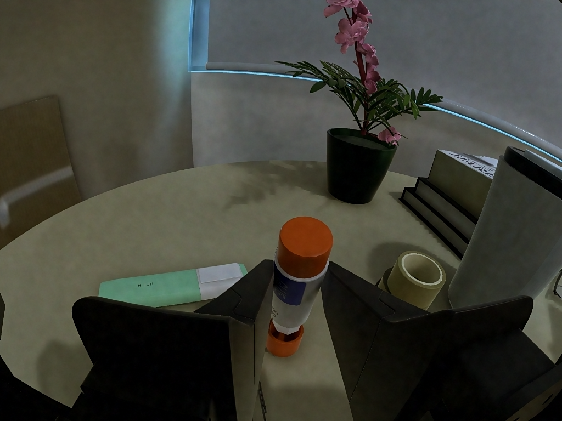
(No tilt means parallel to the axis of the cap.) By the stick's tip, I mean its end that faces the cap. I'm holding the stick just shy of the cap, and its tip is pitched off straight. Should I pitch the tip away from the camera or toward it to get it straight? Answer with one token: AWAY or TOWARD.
TOWARD
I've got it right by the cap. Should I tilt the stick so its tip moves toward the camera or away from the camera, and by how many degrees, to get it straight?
Tip toward the camera, 13°
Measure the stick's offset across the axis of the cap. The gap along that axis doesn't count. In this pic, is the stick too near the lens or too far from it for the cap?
Too far
